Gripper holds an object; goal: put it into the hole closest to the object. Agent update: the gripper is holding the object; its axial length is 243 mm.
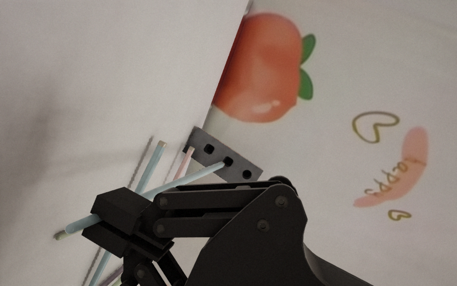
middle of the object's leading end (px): (221, 164)
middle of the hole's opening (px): (227, 161)
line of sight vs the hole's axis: 6 degrees
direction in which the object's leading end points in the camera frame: [0.19, -0.01, 0.98]

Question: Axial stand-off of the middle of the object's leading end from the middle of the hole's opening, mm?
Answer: Hard to tell from nearly end-on: probably 3 to 36 mm. A look from the side would settle it.
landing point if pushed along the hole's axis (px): (222, 164)
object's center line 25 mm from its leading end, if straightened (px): (219, 165)

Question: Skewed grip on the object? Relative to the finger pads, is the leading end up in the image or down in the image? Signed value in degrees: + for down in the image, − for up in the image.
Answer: 0

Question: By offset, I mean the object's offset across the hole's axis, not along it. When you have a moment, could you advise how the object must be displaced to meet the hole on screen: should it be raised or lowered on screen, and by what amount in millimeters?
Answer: Raised, 3.1 mm

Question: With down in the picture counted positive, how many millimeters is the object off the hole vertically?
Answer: 3.1 mm

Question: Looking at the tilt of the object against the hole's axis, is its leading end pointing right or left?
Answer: right

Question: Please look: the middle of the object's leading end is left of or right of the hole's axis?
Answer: left

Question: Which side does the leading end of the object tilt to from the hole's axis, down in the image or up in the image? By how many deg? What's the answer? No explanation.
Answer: 2 degrees up

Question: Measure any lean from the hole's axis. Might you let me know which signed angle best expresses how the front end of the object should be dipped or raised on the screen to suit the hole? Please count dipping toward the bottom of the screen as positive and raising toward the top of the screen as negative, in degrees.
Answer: +2°
